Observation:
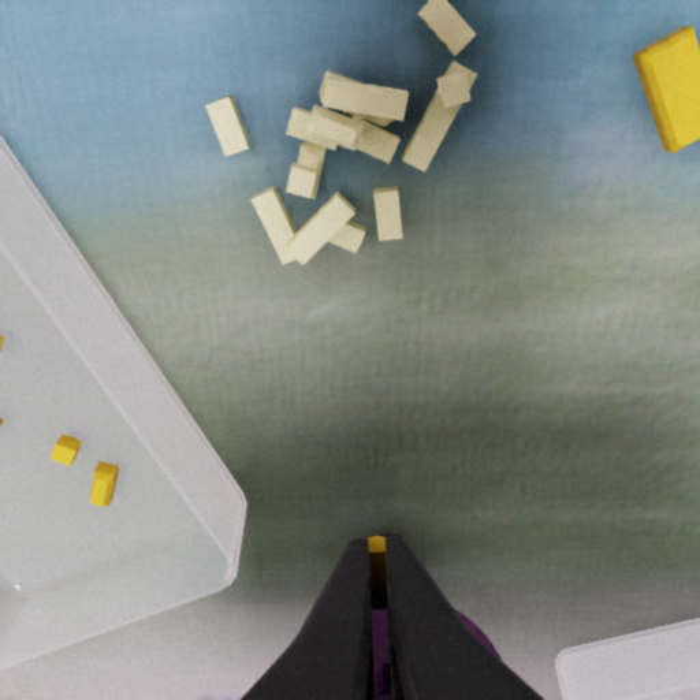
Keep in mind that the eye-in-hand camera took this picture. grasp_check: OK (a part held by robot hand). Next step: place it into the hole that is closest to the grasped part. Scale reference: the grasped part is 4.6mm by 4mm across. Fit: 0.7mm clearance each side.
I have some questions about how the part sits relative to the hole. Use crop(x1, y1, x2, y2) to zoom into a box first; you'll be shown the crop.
crop(220, 420, 500, 700)
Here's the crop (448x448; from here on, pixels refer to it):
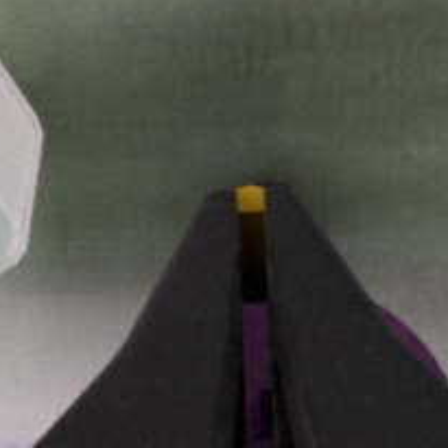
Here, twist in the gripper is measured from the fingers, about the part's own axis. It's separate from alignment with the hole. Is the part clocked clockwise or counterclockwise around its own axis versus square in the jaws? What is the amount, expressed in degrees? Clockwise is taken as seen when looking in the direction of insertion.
0.0°
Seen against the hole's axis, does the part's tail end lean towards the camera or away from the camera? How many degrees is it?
1.2° away
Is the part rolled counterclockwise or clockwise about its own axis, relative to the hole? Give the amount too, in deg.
0.3° counterclockwise
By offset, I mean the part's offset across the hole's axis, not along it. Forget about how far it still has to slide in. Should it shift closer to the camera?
Yes
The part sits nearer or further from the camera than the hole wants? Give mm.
Further, 5 mm.
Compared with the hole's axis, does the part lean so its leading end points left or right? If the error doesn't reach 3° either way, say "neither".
neither
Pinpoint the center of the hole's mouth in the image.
(276,413)
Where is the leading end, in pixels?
(253,286)
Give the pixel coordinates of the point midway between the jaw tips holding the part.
(251,235)
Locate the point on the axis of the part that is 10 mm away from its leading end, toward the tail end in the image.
(250,211)
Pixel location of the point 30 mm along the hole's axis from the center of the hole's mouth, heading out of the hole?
(269,195)
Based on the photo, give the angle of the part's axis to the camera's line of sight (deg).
44.4
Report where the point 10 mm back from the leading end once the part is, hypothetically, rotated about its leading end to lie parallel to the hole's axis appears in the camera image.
(250,213)
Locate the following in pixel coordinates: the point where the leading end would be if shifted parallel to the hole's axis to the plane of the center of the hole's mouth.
(257,373)
